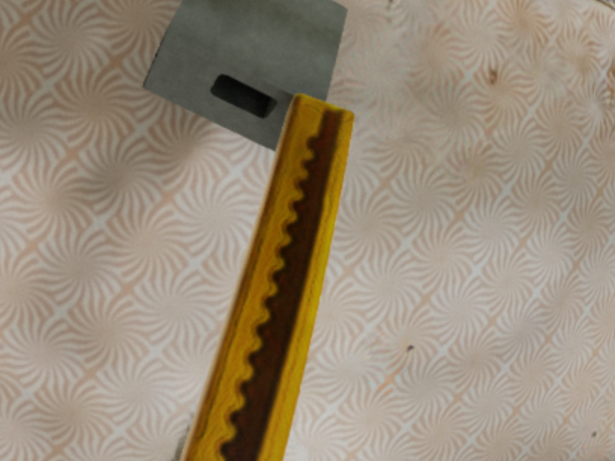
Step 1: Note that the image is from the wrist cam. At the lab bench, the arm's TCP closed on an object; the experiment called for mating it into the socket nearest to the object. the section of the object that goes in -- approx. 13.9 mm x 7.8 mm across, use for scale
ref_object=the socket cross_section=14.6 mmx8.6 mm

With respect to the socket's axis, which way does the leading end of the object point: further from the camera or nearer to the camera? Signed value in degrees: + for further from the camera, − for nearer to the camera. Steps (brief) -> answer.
If it were straight, the object would be seen about 51° from end-on
It's seen about 45° from end-on
Its tail end leans 51 - 45 = 6° nearer to the camera, so its leading end points further from the camera
Answer: 6

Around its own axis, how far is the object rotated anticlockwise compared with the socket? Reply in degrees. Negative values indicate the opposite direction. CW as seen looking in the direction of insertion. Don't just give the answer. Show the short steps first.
Across its leading end, its midline runs from (291, 100) to (351, 122)
Matched to the socket, that would run from (293, 96) to (348, 125)
So it's rolled about 10° anticlockwise
Answer: 10

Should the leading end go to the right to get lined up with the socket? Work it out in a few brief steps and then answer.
Leading end at (321, 111), socket at (243, 96)
Gap along the axis ≈ 1.5 mm
Pushed straight in, it lands at (322, 106)
Its miss has a component of 78.7 px to the right
Scale that way ≈ 4.53 px/mm
Offset = 78.7 / 4.53 = 17.4 mm
Answer: No

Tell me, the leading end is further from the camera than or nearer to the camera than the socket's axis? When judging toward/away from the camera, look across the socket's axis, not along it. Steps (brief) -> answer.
Leading end at (321, 111), socket at (243, 96)
Gap along the axis ≈ 1.5 mm
Pushed straight in, it lands at (322, 106)
Its miss has a component of 14.9 px nearer to the camera
Scale that way ≈ 2.87 px/mm
Offset = 14.9 / 2.87 = 5.2 mm
Answer: Nearer

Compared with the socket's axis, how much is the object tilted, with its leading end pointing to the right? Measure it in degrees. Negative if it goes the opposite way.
0

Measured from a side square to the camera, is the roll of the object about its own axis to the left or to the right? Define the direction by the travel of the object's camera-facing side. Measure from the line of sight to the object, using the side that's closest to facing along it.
Right

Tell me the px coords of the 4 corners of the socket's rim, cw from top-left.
(220, 72), (279, 101), (264, 120), (208, 92)

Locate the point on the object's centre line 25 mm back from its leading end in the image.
(299, 203)

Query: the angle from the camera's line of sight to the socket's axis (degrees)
51

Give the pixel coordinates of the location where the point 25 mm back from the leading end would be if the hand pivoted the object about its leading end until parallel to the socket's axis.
(296, 209)

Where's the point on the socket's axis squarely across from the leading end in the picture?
(241, 101)

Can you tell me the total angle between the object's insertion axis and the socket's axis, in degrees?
5
